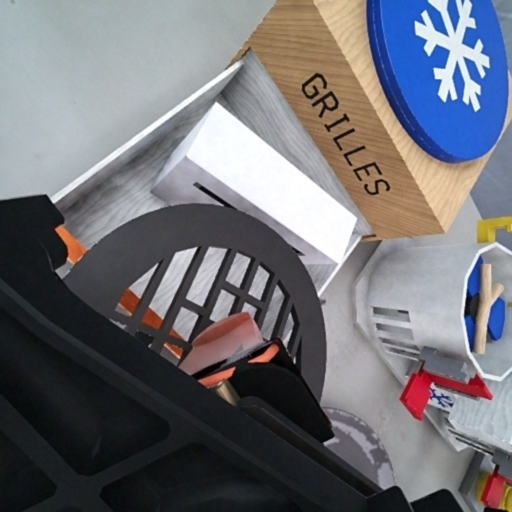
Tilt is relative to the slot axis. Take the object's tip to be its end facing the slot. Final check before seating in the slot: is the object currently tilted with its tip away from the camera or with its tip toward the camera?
It is tilted with its tip 6° away from the camera.

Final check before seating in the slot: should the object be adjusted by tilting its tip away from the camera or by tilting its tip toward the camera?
It should be adjusted by tilting its tip 6° toward the camera.

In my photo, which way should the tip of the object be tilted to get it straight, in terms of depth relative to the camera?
Toward the camera

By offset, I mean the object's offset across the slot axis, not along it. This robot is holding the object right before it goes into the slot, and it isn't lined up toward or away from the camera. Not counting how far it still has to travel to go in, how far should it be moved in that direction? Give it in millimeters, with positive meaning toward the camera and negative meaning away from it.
-20.0 mm

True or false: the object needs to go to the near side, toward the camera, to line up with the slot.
False

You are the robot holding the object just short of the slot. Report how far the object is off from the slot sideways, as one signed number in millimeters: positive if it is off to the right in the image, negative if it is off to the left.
+9.1 mm

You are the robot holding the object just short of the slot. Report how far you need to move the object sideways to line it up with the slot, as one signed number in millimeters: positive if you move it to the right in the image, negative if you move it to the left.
-9.1 mm

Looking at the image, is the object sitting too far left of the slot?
No

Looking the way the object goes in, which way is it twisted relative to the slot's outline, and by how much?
Clockwise, 4°

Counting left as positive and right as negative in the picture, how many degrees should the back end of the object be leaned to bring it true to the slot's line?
2°

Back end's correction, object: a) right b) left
b

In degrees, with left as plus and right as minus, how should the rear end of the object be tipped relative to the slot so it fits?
+2°
